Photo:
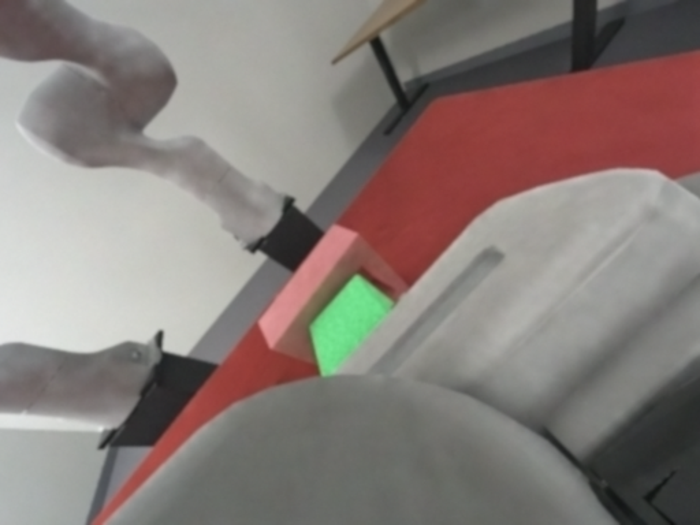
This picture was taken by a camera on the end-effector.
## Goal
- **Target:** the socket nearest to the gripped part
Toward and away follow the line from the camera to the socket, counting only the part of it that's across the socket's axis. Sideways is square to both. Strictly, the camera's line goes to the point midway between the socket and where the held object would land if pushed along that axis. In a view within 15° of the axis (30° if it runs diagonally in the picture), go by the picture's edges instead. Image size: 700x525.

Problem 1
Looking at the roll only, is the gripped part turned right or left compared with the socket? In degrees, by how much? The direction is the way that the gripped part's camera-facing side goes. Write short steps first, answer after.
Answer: Across its leading end, its midline runs from (334,340) to (379,291)
Matched to the socket, that would run from (333,339) to (380,291)
So it's rolled about 2° left
Answer: 2° left
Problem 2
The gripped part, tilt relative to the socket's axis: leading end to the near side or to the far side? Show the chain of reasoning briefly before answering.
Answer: Leading end at (356,316)
20 mm back along its center line: (365,331)
If it were straight, that would be at (371,329)
The difference has a component of 2.7 px to the near side
At about 0.81 px/mm, that's 2.7 / 0.81 = 3.3 mm
Its back end leans asin(3.3 / 20) = 9° that way, so its leading end points to the far side
Answer: Far side
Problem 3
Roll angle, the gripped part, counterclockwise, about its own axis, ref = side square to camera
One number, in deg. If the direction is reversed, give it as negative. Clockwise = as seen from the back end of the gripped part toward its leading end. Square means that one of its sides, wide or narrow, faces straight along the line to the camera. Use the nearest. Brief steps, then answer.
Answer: Across its leading end, its midline runs from (334,340) to (379,291)
Square to the camera, that would run from (327,333) to (385,298)
So it's rolled about 21° counterclockwise
Answer: 21
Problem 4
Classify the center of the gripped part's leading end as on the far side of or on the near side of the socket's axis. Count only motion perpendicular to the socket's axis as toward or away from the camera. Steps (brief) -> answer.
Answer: Leading end at (356,316), socket at (363,302)
Gap along the axis ≈ 10.8 mm
Pushed straight in, it lands at (349,309)
Its miss has a component of 6.1 px to the near side
Scale that way ≈ 0.77 px/mm
Offset = 6.1 / 0.77 = 7.9 mm
Answer: Near side
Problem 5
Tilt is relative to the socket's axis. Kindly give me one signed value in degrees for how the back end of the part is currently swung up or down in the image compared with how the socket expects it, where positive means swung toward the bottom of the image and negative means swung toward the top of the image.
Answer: +12°
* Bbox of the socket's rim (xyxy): [323, 260, 396, 338]
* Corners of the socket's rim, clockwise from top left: (365,260), (396,290), (362,338), (323,316)
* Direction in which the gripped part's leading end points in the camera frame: [-0.31, -0.38, 0.87]
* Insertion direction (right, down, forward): [-0.55, -0.32, 0.77]
